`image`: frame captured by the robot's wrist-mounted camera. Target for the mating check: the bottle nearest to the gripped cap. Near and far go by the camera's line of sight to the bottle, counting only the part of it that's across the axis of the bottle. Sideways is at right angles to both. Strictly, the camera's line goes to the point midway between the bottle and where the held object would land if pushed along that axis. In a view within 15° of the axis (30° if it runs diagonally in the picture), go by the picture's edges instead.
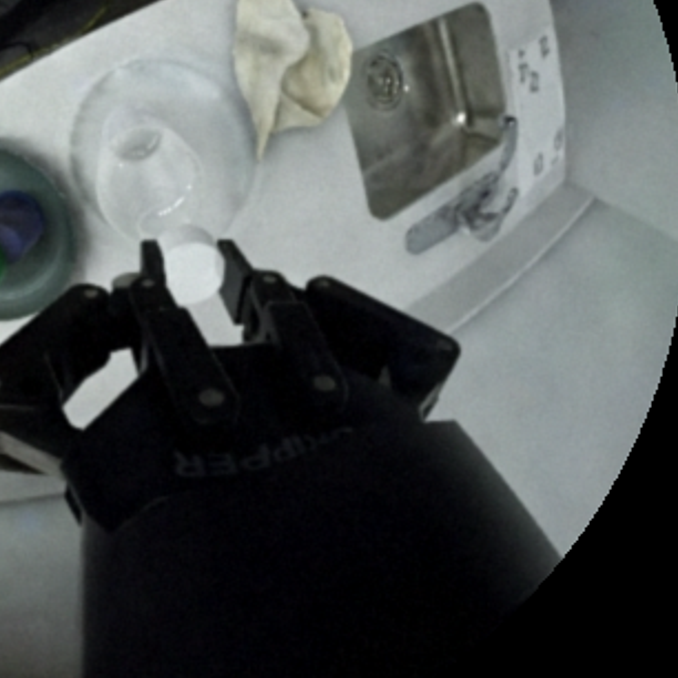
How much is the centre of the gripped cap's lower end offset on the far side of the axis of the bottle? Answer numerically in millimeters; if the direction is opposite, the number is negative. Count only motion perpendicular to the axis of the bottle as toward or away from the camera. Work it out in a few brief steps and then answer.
Leading end at (184, 254), bottle at (161, 217)
Gap along the axis ≈ 38.4 mm
Pushed straight on, it lands at (172, 221)
Its miss has a component of 7.6 px further from the camera
Scale that way ≈ 1.72 px/mm
Offset = 7.6 / 1.72 = 4.4 mm
So: 4.4

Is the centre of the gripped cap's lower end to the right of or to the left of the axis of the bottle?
right

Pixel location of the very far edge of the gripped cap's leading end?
(192, 280)
